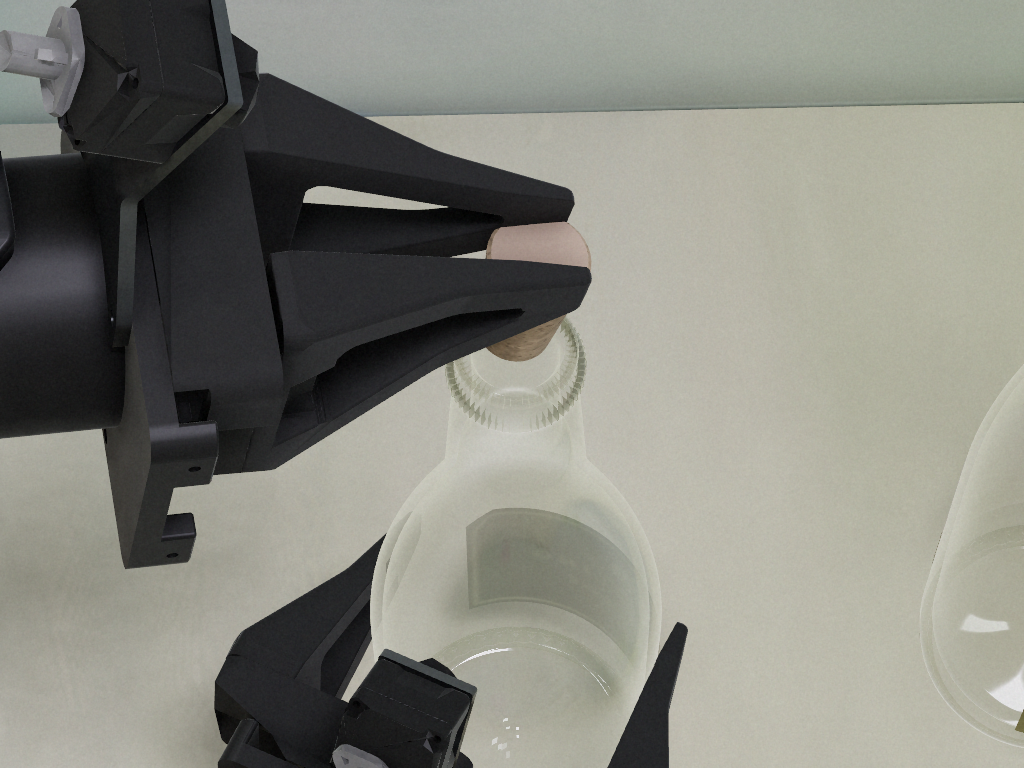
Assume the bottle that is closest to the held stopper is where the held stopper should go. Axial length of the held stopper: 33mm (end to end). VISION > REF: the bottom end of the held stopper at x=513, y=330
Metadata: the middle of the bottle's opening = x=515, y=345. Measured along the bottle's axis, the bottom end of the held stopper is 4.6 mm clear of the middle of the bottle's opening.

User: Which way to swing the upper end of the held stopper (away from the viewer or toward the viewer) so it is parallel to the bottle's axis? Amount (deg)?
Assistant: 3° toward

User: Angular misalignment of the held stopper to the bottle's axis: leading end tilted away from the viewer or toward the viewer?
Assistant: toward

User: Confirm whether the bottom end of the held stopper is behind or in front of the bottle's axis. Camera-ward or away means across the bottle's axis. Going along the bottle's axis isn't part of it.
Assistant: behind

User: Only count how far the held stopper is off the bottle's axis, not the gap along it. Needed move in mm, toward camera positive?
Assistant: 1.5 mm

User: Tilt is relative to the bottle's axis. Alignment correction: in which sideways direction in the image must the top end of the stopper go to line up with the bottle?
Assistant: Left

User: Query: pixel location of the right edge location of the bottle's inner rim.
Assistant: x=565, y=345

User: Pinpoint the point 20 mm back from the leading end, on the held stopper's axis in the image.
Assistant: x=528, y=286

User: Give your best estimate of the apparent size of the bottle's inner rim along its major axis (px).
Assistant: 99

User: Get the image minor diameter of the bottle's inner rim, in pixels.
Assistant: 89

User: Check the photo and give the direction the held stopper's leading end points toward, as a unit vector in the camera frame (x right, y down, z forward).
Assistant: [-0.17, 0.46, 0.87]

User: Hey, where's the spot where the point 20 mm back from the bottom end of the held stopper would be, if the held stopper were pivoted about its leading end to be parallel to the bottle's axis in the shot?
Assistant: x=513, y=290

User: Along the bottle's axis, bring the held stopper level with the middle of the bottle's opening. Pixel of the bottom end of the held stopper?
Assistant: x=513, y=338
